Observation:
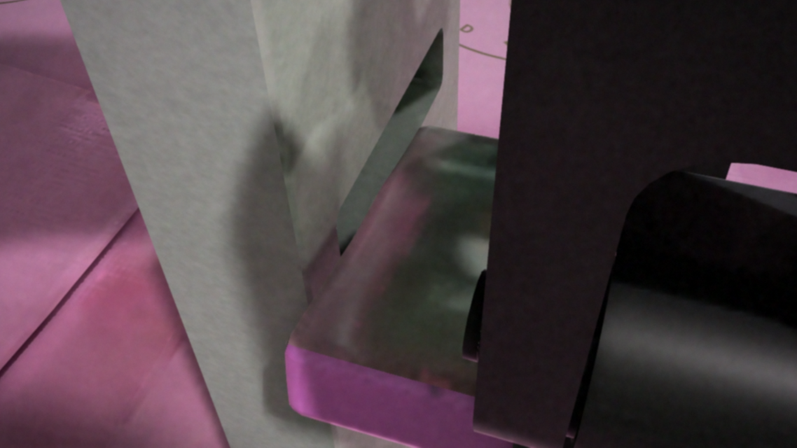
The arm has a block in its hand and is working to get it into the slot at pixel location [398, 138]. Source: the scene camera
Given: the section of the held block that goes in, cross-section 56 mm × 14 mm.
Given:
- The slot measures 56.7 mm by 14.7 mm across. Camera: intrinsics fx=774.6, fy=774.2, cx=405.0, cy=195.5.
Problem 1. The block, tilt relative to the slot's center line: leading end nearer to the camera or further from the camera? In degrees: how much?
1° nearer
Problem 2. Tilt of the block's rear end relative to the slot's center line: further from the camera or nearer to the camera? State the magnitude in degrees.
1° further
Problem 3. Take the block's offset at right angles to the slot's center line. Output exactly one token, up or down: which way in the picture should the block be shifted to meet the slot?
up
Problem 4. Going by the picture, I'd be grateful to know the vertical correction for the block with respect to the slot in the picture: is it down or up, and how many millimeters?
Up, 19 mm
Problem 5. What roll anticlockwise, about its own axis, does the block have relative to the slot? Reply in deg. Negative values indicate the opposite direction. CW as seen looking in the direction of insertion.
-9
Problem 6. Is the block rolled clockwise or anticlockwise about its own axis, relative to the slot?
Clockwise
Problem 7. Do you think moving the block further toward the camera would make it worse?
Yes
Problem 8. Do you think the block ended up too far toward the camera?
Yes
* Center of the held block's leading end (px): [360, 245]
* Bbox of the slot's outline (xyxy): [335, 22, 443, 279]
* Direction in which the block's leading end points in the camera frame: [-0.95, -0.21, 0.23]
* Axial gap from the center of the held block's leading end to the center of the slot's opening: 4 mm
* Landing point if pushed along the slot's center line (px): [333, 239]
